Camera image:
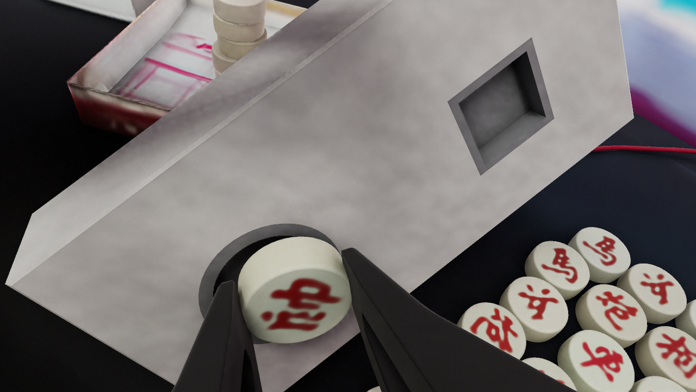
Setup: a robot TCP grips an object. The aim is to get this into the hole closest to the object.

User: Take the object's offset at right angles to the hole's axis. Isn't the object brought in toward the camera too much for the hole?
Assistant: Yes
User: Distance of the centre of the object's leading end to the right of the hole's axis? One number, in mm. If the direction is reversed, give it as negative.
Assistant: 5.0
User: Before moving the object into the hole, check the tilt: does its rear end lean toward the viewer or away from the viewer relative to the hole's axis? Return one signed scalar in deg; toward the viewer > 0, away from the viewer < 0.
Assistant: -6
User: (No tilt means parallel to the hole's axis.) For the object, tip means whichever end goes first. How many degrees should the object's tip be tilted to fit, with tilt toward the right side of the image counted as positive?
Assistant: -8°
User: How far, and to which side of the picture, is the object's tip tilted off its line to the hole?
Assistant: 8° to the right
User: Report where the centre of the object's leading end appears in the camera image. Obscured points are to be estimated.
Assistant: x=291, y=275
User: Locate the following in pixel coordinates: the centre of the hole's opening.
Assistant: x=275, y=287
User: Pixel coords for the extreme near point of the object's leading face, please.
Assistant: x=275, y=239
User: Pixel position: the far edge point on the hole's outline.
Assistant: x=292, y=326
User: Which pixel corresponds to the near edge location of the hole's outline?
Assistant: x=254, y=242
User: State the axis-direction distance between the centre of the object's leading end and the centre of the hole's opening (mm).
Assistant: 4.0 mm
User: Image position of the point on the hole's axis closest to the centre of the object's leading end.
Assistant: x=279, y=297
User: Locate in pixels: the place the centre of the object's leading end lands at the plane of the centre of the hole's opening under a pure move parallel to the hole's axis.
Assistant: x=287, y=266
